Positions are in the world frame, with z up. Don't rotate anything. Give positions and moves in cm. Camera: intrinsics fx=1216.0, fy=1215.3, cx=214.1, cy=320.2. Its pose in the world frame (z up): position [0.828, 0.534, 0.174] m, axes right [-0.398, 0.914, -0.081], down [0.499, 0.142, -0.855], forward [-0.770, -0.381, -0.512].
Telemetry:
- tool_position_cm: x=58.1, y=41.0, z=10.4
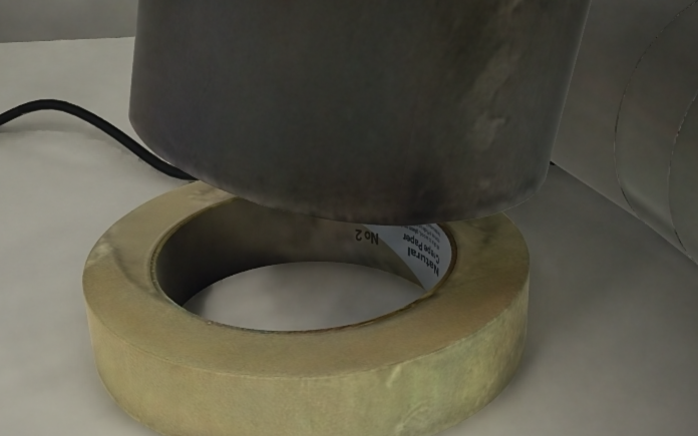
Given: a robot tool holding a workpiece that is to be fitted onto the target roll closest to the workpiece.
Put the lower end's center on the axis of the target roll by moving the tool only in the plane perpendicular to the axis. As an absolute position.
x=58.1, y=39.9, z=10.4

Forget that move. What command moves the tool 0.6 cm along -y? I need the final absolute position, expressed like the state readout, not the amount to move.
x=58.1, y=40.4, z=10.4
